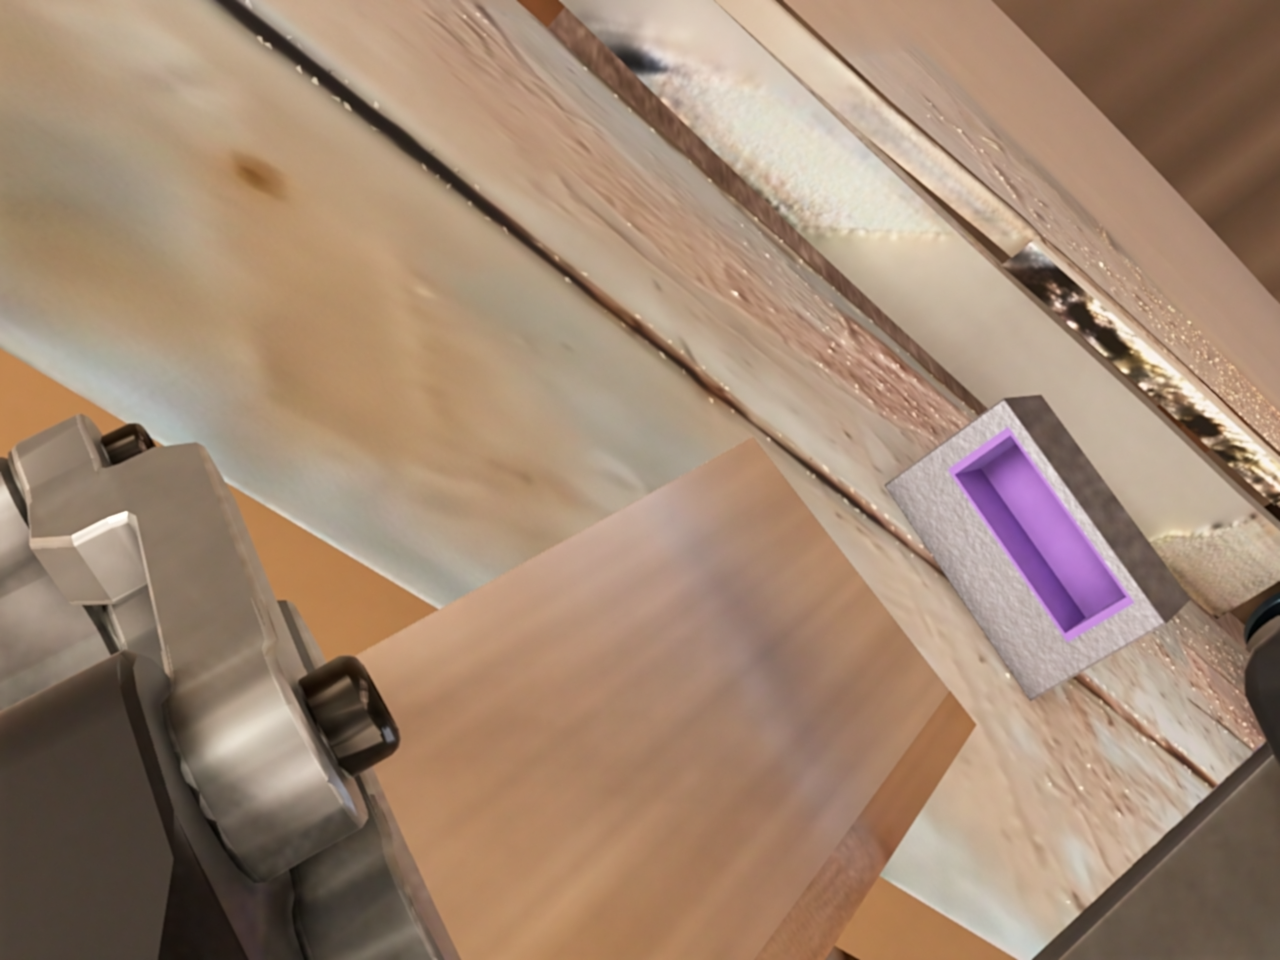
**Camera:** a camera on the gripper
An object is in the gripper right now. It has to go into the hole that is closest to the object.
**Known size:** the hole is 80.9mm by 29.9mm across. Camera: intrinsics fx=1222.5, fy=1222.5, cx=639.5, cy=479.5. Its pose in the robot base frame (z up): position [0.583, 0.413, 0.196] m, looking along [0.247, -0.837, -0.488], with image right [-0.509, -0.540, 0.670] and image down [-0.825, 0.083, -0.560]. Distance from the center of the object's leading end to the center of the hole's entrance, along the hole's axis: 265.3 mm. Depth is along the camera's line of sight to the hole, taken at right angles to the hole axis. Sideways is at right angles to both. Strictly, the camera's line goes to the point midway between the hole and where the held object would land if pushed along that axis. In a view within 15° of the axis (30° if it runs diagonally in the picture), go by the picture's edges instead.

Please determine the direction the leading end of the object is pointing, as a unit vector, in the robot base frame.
[0.16, -0.98, 0.09]

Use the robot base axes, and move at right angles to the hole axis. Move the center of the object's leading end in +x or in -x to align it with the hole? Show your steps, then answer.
Move down in the image ≈ 5.0 mm, along [-0.99, 0.00, -0.17]
Move away from the camera ≈ 25.1 mm, along [0.17, 0.00, -0.99]
x: 5.0 × -0.99 + 25.1 × 0.17 = -0.7 mm
Answer: -x

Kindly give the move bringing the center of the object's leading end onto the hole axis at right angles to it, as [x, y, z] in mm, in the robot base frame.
[-0.7, 0.0, -25.6]

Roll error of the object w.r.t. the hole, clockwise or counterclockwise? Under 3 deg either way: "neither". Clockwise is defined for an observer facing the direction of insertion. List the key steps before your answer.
Across its leading end, its midline runs from (711, 471) to (927, 752)
Matched to the hole, that would run from (712, 470) to (926, 753)
So it's rolled about 0°
Answer: neither

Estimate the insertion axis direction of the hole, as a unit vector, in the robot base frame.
[0.00, -1.00, 0.00]

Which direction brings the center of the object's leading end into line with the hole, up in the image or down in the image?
down

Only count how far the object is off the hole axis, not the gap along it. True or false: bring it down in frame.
True

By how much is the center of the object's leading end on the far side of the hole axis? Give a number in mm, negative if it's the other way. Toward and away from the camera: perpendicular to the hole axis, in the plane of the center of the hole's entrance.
-25.1

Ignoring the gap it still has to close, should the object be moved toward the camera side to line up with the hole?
No

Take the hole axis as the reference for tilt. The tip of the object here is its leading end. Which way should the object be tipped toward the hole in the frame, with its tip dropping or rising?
dropping

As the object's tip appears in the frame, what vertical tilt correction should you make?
Tip tilted down
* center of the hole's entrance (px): (1037, 533)
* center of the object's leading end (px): (817, 609)
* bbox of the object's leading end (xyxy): [671, 435, 976, 779]
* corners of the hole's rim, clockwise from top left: (954, 474), (1010, 434), (1126, 597), (1065, 633)
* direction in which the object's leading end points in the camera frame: [0.50, -0.27, 0.82]
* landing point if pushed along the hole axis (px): (1088, 498)
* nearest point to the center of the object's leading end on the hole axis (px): (739, 666)
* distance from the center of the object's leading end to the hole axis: 25.6 mm
